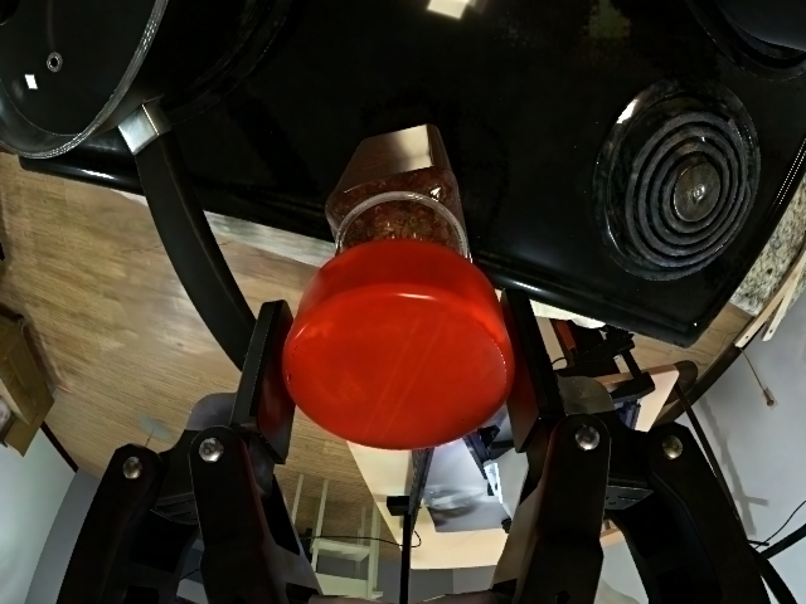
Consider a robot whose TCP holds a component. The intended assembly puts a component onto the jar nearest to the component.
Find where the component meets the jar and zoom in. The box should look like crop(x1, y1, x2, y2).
crop(260, 90, 610, 440)
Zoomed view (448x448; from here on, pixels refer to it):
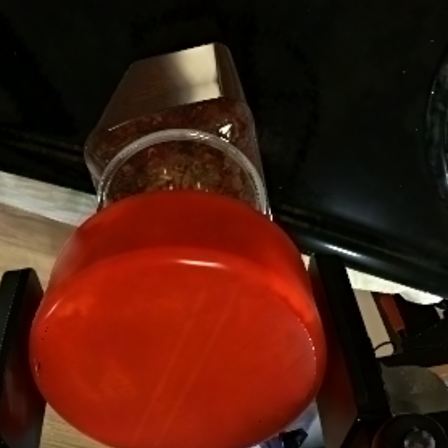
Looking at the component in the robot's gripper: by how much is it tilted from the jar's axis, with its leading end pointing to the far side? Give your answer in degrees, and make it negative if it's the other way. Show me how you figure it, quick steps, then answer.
Leading end at (178, 307)
20 mm back along its center line: (175, 376)
If it were straight, that would be at (175, 378)
The difference has a component of 2.9 px to the near side
At about 3.48 px/mm, that's 2.9 / 3.48 = 0.8 mm
Its back end leans asin(0.8 / 20) = 2° that way, so its leading end points to the far side
Final answer: 2
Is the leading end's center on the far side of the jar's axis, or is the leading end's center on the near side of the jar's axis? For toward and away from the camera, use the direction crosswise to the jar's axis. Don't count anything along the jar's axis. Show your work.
Leading end at (178, 307), jar at (178, 247)
Gap along the axis ≈ 34.8 mm
Pushed straight on, it lands at (183, 222)
Its miss has a component of 25.0 px to the near side
Scale that way ≈ 3.02 px/mm
Offset = 25.0 / 3.02 = 8.3 mm
Final answer: near side
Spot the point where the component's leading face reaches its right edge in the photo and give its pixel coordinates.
(307, 313)
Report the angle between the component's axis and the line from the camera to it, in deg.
39
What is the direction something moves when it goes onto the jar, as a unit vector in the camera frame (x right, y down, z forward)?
[0.03, -0.60, 0.80]
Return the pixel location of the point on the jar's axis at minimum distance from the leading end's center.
(172, 334)
